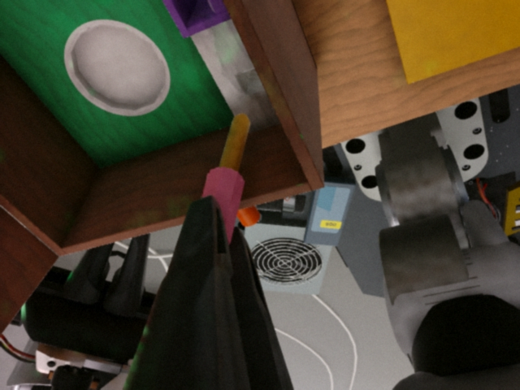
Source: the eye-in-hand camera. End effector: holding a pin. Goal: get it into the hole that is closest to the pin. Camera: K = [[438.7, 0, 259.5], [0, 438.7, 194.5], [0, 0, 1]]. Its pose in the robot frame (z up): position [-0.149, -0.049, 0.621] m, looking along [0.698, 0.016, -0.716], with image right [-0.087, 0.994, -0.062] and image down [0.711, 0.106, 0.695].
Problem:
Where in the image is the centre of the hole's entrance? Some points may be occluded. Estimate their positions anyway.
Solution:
(251, 81)
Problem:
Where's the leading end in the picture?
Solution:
(242, 116)
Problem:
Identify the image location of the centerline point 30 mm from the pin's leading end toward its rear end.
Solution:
(225, 181)
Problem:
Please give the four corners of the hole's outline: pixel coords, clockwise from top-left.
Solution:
(235, 75), (257, 67), (267, 87), (245, 95)
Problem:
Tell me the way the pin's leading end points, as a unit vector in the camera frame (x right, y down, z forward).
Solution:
[0.15, -0.77, 0.62]
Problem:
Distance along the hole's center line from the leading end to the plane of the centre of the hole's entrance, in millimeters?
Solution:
7.8 mm
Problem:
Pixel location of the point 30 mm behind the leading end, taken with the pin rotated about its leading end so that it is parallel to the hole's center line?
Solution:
(233, 173)
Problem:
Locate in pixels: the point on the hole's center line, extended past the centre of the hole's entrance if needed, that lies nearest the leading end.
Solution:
(250, 93)
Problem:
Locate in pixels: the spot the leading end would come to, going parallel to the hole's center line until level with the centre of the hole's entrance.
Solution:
(244, 104)
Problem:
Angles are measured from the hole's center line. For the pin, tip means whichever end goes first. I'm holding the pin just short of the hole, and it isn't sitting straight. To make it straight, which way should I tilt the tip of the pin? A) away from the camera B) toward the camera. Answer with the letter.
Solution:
A
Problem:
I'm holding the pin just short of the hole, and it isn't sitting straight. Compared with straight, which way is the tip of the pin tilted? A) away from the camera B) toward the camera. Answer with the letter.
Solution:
B
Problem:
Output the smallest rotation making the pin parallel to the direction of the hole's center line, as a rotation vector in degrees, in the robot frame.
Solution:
[-5, -7, 0]
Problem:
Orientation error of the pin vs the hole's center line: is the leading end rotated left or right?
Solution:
Right
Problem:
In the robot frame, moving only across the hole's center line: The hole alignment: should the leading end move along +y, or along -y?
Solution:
+y
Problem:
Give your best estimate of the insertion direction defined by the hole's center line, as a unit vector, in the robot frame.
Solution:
[0.00, 0.00, -1.00]
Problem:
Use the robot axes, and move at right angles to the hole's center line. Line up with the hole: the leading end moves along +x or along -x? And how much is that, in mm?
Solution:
-x, 9.4 mm
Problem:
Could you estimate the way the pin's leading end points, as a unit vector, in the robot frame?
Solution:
[-0.13, 0.08, -0.99]
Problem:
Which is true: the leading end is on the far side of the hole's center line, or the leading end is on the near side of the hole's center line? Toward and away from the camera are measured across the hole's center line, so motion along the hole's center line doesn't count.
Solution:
Far side
